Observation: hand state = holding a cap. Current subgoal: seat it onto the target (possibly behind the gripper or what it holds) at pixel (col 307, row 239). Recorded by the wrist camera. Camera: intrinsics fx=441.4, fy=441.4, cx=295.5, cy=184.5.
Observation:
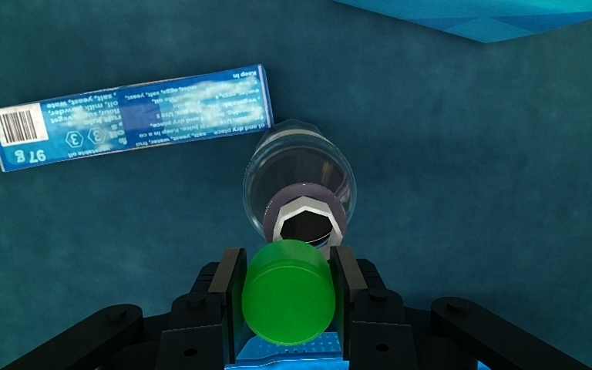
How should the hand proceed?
Swing the cap's back end 2 degrees toward the viewer, pivoting on its leading end. Move the cap 8.2 mm to the right and 13.0 mm toward the viewer. Then slide it straight on.

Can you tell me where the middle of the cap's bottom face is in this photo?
(288, 279)

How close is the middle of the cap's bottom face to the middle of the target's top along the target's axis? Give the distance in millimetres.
3.2 mm

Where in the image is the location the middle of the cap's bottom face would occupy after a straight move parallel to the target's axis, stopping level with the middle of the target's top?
(288, 275)
